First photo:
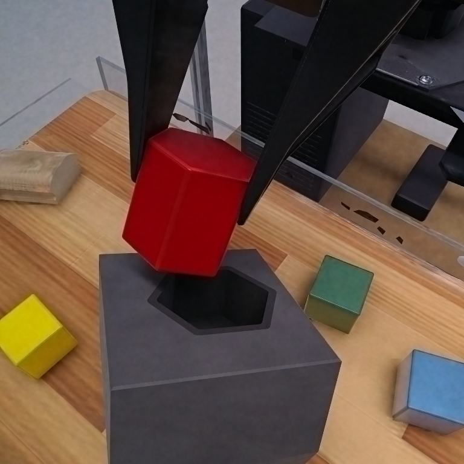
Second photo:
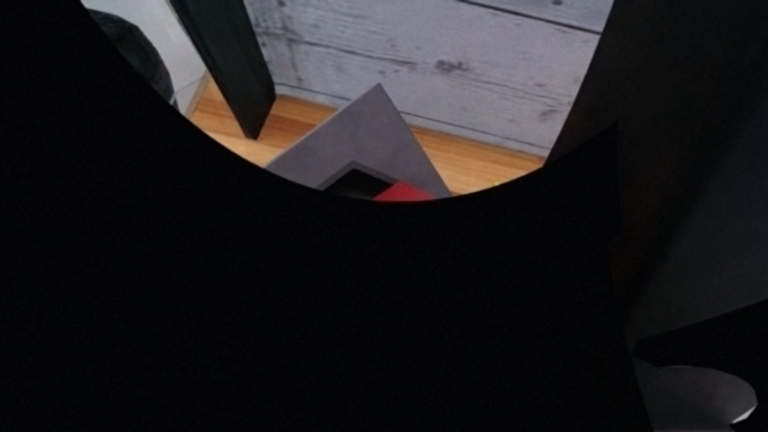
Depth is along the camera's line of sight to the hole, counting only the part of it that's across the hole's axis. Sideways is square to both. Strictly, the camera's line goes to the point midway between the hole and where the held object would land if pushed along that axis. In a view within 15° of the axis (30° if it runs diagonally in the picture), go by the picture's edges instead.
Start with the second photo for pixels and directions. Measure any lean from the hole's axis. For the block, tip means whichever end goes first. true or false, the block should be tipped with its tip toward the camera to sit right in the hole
true
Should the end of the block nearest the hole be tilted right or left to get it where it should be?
left
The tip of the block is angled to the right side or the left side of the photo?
It is angled to the right side.
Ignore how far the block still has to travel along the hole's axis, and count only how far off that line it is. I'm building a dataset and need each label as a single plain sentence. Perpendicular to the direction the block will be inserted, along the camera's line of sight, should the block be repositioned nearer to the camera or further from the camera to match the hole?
It should be repositioned nearer to the camera.
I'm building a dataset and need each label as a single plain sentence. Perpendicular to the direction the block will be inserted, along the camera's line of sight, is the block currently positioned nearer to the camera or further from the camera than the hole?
It is positioned further from the camera.
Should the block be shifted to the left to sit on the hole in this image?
Yes
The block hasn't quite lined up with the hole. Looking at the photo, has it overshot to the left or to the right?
It has overshot to the right.
